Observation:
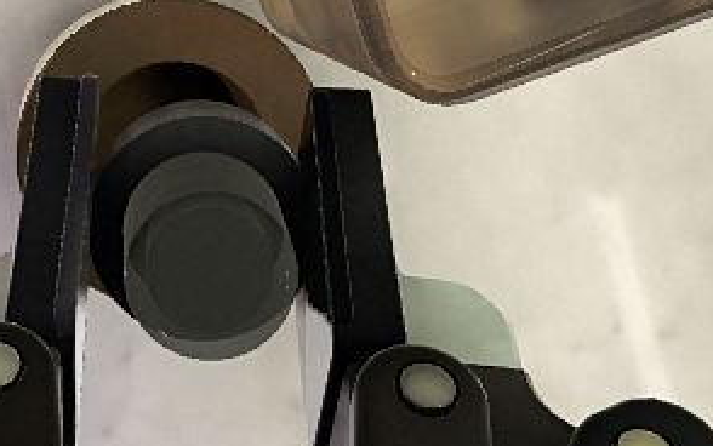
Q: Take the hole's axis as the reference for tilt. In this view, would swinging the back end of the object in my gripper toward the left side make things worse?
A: Yes

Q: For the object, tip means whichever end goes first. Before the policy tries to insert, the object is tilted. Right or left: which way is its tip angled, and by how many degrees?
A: Right, 5 degrees

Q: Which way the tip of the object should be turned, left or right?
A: It should be turned to the left.

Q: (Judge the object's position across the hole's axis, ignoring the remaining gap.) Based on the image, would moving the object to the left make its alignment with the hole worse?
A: No

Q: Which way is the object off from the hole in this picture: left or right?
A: right

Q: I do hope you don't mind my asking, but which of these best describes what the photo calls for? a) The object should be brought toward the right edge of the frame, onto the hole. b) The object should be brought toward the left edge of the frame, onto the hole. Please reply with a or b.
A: b

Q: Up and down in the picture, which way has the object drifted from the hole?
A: Down

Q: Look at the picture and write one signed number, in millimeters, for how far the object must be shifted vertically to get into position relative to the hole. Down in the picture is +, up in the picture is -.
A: -2.9 mm

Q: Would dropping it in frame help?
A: No
